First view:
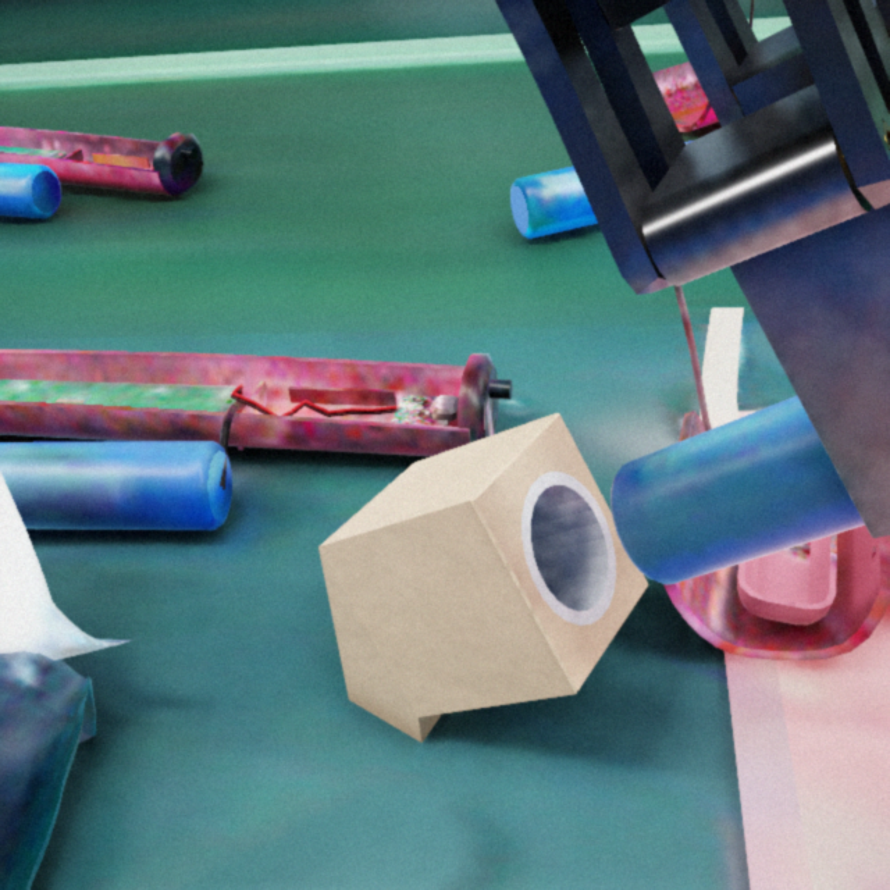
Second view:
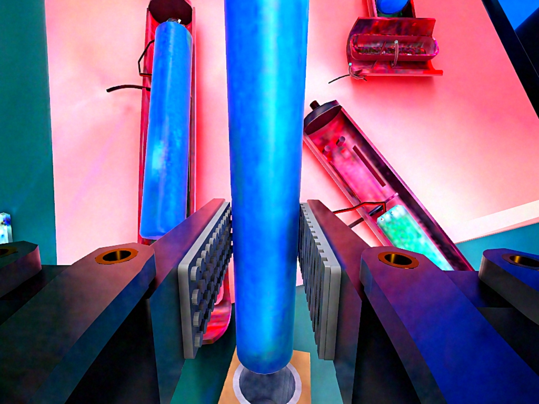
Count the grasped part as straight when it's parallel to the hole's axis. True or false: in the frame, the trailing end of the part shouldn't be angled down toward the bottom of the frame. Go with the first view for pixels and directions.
False

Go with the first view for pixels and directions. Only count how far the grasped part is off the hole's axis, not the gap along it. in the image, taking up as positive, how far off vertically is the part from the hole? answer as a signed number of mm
+1 mm

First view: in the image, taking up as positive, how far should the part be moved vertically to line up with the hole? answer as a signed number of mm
-1 mm

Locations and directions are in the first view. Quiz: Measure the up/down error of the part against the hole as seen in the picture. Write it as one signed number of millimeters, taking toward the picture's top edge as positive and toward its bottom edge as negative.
+1 mm

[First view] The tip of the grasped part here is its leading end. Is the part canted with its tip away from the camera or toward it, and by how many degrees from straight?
Tip toward the camera, 3°

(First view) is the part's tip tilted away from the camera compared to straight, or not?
no

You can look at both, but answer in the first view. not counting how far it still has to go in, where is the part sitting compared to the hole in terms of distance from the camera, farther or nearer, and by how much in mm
farther, 2 mm

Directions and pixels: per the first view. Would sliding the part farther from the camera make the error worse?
Yes

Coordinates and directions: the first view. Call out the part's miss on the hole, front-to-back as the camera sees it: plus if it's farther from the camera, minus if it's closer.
+2 mm
